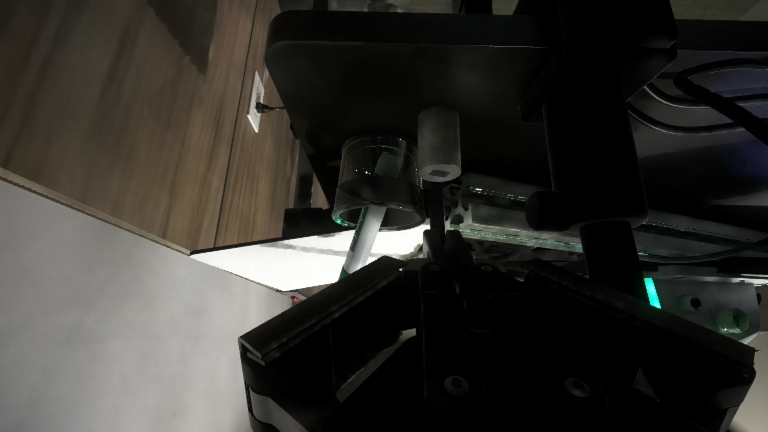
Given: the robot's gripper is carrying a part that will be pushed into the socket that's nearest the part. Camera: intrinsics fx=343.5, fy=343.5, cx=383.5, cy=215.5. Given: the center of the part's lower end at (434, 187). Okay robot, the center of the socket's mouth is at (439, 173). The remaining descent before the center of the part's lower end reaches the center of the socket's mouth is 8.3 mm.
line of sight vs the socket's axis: 66°
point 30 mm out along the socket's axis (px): (440, 223)
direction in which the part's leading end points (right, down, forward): [0.03, -0.86, 0.50]

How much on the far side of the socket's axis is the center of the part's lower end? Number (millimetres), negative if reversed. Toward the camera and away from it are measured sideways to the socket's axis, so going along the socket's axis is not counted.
0.4

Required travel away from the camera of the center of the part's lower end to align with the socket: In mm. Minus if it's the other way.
-0.4

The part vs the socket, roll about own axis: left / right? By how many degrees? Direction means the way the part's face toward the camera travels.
Unclear from this view: somewhere between 43° left and 8° left. A closer look or another angle would help.

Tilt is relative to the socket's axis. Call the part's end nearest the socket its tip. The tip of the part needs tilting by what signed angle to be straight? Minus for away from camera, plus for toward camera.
+13°

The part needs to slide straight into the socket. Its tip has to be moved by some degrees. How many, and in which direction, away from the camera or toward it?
13 degrees, toward the camera.

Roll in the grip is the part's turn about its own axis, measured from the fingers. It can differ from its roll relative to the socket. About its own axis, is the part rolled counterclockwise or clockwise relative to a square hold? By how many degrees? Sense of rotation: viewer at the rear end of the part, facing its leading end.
Hard to tell from this view: somewhere between 19° clockwise and 16° counterclockwise. A closer look or another angle would help.
